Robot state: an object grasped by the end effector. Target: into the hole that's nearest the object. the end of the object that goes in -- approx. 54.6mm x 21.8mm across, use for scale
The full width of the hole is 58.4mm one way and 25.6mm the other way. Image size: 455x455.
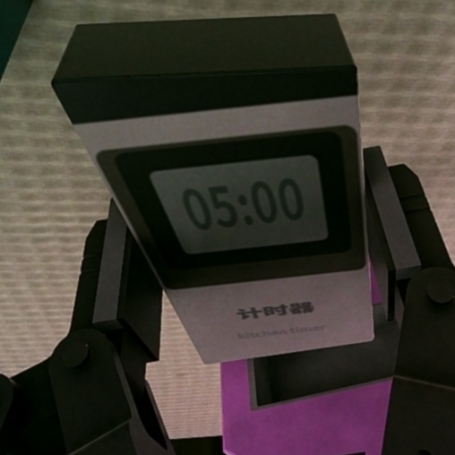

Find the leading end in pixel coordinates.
(285, 323)

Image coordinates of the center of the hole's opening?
(333, 351)

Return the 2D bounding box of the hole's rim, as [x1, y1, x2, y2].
[251, 298, 428, 407]

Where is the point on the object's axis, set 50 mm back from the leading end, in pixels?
(263, 220)

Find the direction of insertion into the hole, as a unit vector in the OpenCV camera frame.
[0.31, 0.60, 0.74]

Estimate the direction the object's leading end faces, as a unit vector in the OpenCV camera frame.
[0.13, 0.70, 0.70]

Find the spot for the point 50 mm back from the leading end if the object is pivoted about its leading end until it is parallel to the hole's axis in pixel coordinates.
(227, 241)

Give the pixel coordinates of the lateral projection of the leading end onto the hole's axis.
(319, 328)

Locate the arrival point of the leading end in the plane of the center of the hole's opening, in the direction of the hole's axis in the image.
(301, 346)

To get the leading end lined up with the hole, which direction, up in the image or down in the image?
Down

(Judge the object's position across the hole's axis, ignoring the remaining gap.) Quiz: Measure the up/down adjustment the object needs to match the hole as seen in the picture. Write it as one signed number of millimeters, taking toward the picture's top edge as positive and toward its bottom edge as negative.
-3.5 mm

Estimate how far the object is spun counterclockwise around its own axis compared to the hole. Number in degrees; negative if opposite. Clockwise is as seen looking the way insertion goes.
0

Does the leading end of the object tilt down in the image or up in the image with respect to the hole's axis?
Down

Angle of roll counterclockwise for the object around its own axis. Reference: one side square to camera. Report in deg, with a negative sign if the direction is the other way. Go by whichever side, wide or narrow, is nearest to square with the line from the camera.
-5

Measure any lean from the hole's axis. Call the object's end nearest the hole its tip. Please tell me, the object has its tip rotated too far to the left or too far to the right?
Too far to the left.

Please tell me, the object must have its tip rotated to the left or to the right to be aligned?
To the right.
